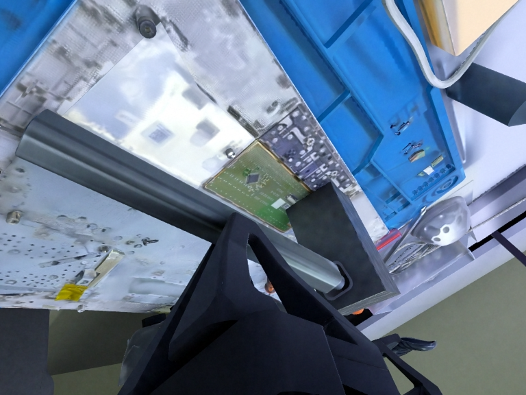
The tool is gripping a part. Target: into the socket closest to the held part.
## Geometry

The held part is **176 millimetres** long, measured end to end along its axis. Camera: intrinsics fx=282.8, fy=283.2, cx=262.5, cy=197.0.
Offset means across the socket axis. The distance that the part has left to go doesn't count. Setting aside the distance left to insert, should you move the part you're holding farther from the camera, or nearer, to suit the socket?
Farther
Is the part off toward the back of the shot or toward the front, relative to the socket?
Toward the front
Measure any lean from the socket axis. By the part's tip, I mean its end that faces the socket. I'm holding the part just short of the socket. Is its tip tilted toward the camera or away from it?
Toward the camera.
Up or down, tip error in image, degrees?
Down 10°
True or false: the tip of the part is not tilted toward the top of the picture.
True
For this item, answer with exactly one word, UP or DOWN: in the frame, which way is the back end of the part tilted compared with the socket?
UP
